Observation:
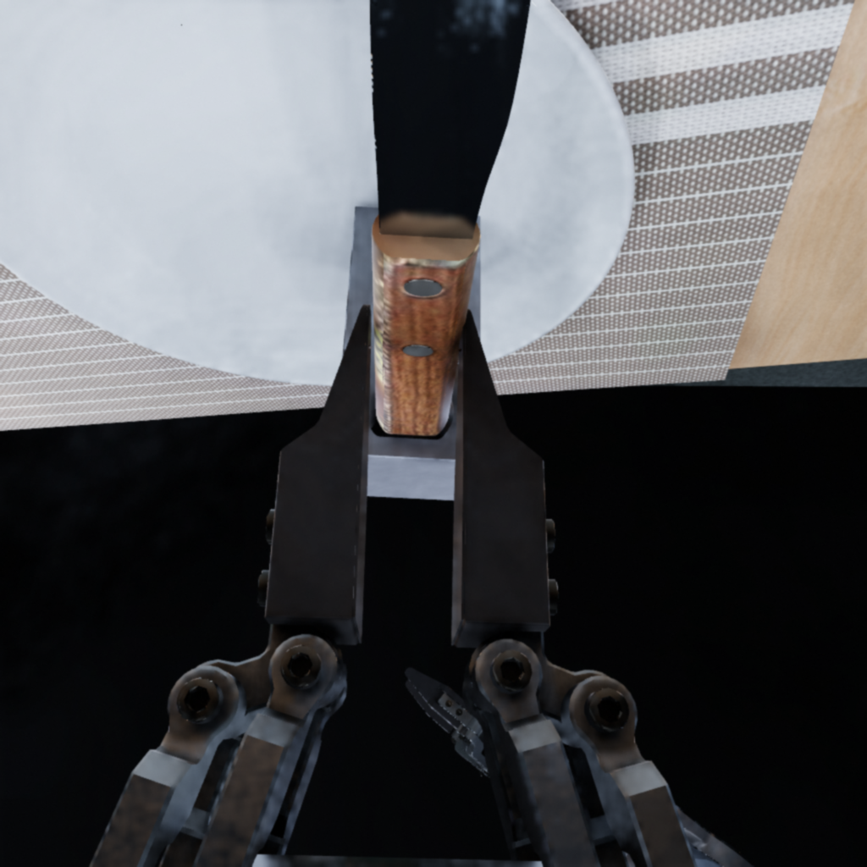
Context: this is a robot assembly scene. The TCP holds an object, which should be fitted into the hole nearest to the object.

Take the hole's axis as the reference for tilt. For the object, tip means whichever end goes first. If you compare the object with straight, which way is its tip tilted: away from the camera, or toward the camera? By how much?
Away from the camera, 9 degrees
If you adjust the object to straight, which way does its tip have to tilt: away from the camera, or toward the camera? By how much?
Toward the camera, 9 degrees
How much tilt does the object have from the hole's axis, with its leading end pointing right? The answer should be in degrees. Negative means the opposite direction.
+1
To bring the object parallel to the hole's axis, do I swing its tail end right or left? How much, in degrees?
right, 1°
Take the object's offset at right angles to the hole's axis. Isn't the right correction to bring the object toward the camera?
No
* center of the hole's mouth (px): (409, 409)
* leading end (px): (412, 415)
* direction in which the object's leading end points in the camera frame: [-0.05, 0.24, 0.97]
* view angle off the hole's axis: 25°
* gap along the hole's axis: 2 mm
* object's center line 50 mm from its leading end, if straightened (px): (425, 315)
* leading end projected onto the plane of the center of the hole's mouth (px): (411, 418)
